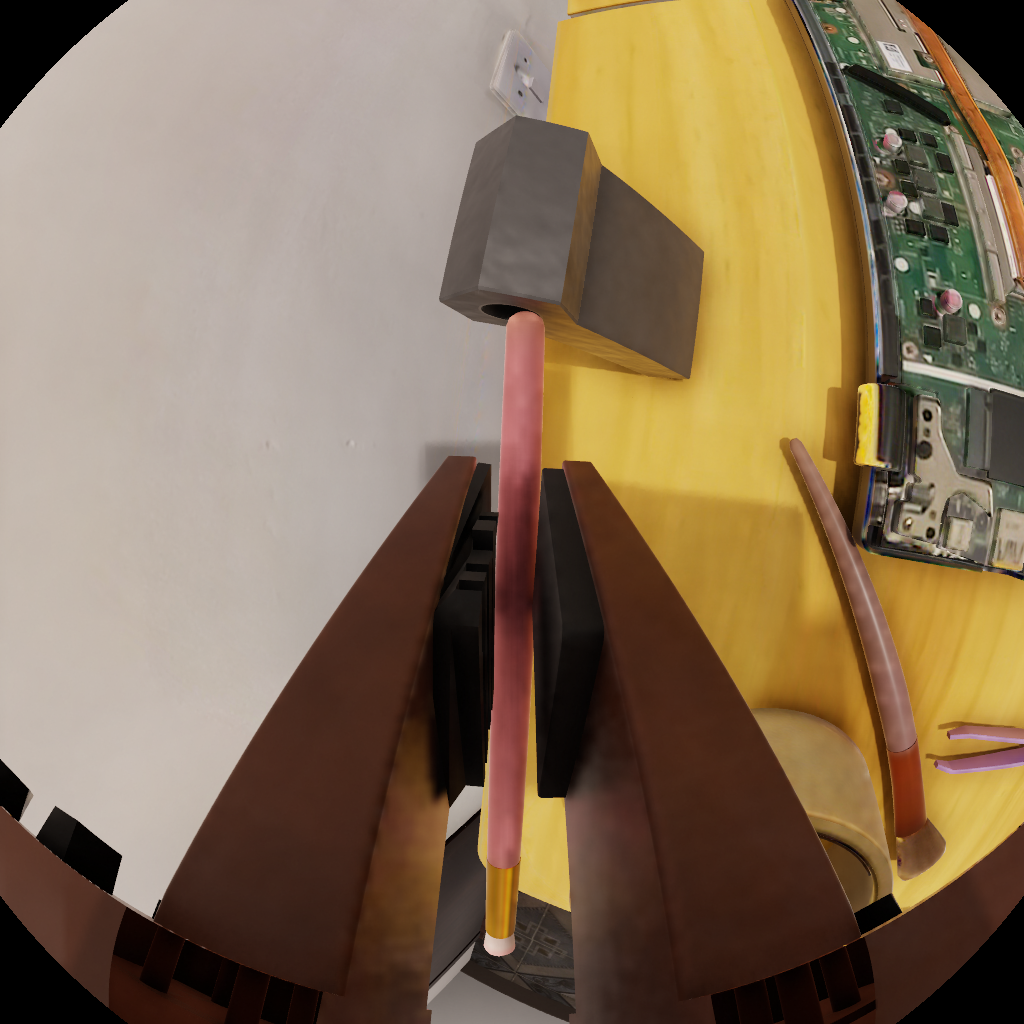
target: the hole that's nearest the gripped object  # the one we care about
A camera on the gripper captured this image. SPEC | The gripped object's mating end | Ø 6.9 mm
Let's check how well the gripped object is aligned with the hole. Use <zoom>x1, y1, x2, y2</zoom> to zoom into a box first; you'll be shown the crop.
<zoom>360, 250, 590, 480</zoom>
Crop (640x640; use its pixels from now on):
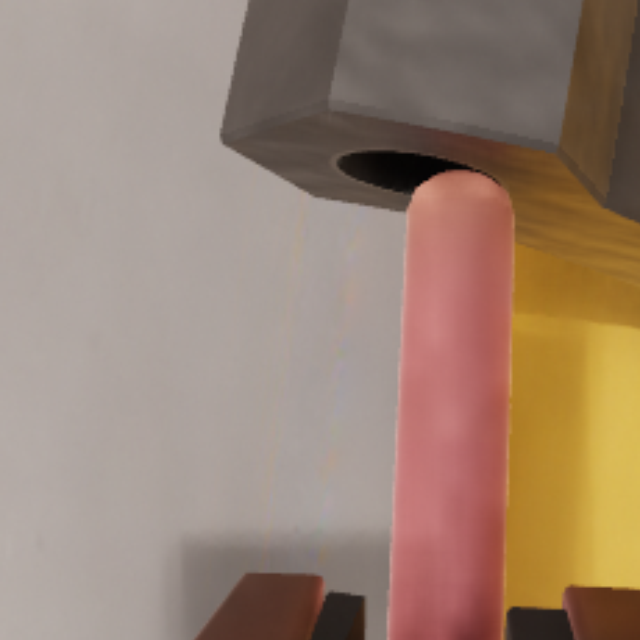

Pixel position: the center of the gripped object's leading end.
(462, 178)

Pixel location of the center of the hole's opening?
(419, 176)

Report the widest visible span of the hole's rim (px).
167

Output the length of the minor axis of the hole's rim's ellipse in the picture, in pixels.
41

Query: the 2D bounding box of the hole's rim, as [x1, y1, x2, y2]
[336, 150, 501, 199]

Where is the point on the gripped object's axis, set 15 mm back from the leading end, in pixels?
(454, 400)

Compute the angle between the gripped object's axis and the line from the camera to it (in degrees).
66

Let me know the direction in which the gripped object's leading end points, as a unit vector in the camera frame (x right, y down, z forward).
[0.04, -1.00, -0.04]

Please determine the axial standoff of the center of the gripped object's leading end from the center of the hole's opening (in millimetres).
1.4

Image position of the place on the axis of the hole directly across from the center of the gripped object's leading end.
(415, 195)

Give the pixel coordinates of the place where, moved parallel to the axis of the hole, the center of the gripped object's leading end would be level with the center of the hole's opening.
(465, 158)

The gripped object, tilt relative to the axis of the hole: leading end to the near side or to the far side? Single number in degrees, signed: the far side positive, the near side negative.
+9

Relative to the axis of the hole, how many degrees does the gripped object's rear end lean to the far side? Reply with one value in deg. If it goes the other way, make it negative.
-9

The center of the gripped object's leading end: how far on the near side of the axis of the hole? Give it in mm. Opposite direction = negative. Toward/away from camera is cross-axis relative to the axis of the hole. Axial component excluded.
+6.5

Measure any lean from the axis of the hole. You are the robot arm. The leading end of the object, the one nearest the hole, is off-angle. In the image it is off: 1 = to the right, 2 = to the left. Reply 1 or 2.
2

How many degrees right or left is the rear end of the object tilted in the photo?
7° right.

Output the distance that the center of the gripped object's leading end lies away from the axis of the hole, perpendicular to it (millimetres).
7.1
